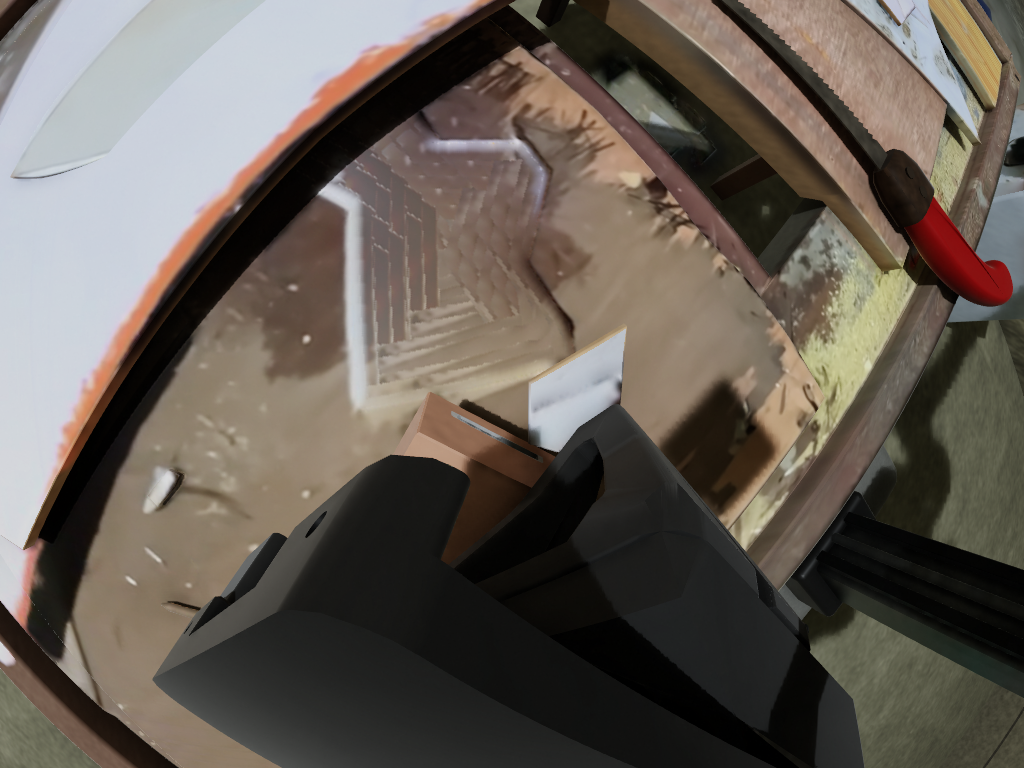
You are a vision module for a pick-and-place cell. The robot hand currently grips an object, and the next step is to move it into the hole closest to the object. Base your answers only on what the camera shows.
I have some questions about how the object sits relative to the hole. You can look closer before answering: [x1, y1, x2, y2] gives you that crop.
[380, 310, 640, 570]
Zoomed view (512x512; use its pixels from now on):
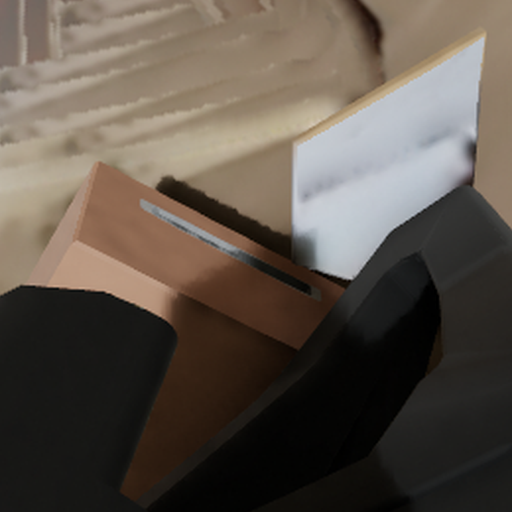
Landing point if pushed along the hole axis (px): (302, 285)
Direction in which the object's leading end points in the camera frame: [-0.52, 0.81, 0.29]
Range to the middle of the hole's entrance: 13.7 cm
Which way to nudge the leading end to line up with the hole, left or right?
Left
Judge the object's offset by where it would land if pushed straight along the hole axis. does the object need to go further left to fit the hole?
yes
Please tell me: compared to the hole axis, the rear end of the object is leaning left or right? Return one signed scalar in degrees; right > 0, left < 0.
0
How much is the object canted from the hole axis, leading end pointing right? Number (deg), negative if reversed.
0
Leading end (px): (311, 272)
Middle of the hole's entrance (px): (232, 251)
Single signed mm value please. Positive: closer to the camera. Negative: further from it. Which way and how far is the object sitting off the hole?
-4
